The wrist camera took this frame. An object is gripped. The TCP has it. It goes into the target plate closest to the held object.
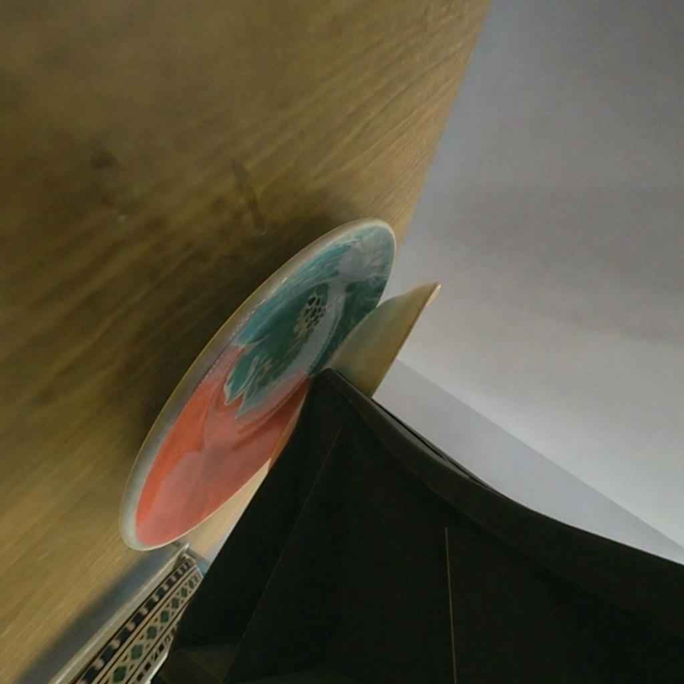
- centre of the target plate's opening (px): [310, 376]
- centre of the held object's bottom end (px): [333, 378]
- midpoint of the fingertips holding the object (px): [347, 372]
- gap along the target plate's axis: 11.2 mm
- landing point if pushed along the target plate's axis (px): [322, 370]

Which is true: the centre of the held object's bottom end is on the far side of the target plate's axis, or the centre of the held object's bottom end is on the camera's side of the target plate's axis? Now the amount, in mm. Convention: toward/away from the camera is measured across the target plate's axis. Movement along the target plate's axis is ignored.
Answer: Hard to tell from this view: somewhere between 17.0 mm to the far side and 31.0 mm to the far side. A closer look or another angle would help.
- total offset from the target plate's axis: 26.6 mm
